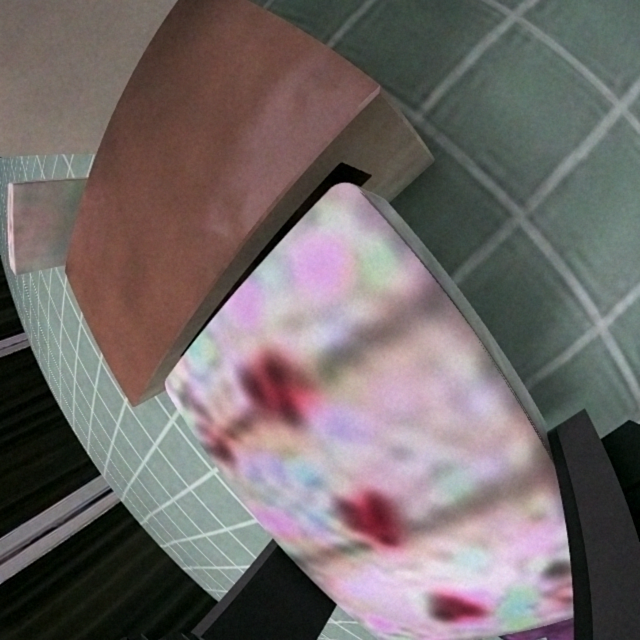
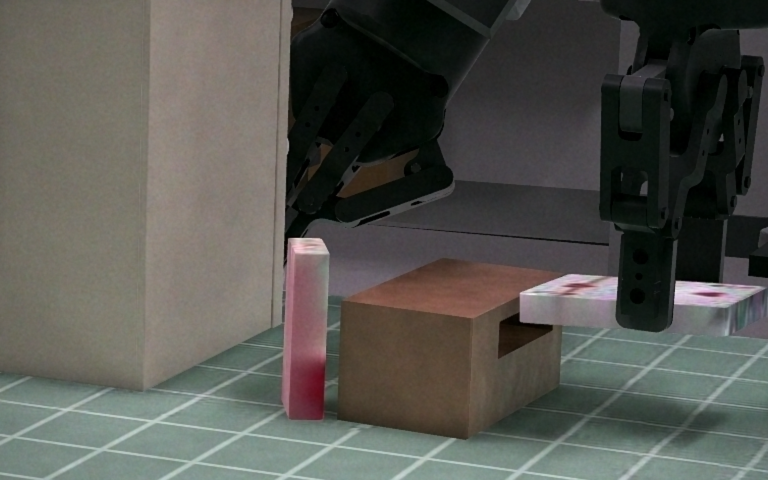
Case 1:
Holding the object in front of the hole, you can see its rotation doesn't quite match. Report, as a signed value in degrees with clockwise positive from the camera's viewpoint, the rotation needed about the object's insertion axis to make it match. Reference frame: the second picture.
-2 degrees
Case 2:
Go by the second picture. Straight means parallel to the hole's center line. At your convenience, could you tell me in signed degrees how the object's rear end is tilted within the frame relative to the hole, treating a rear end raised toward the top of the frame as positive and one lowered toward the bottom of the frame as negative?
+3°
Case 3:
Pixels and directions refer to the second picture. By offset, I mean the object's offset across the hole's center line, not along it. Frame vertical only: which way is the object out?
Toward the top
